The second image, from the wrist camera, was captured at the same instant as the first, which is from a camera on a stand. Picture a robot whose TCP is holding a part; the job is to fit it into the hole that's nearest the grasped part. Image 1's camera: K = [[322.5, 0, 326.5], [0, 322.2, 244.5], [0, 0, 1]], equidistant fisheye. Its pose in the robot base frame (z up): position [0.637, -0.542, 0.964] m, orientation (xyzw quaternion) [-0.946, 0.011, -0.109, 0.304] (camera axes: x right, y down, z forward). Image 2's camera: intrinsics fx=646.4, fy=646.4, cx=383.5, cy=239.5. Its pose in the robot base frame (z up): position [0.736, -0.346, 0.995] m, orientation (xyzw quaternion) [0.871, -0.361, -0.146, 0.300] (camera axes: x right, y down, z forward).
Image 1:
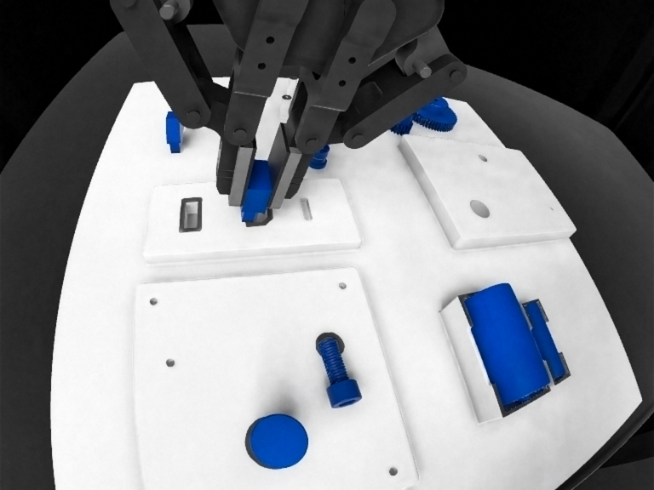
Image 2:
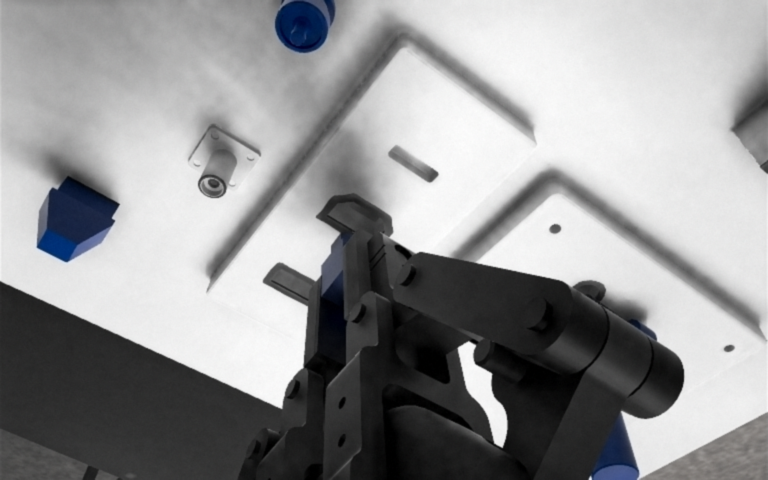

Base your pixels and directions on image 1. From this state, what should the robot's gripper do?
Tilt the part's back end 9.0° to the left, pivoting on its leading end. Move the part 5 mm to the right and 5 mm away from the viewer. Then guide it straight in.
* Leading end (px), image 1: (247, 209)
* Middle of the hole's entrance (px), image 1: (257, 209)
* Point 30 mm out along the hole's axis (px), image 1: (260, 168)
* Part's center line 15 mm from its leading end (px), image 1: (253, 190)
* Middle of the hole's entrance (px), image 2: (359, 220)
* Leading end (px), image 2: (358, 248)
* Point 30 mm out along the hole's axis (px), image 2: (352, 284)
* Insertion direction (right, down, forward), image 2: [0.04, -0.63, 0.78]
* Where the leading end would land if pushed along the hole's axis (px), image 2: (359, 238)
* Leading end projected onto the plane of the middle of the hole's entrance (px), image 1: (247, 216)

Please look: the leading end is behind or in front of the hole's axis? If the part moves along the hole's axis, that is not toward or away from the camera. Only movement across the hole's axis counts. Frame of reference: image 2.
Behind

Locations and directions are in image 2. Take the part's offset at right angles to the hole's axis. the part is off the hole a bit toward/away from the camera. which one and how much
away, 7 mm
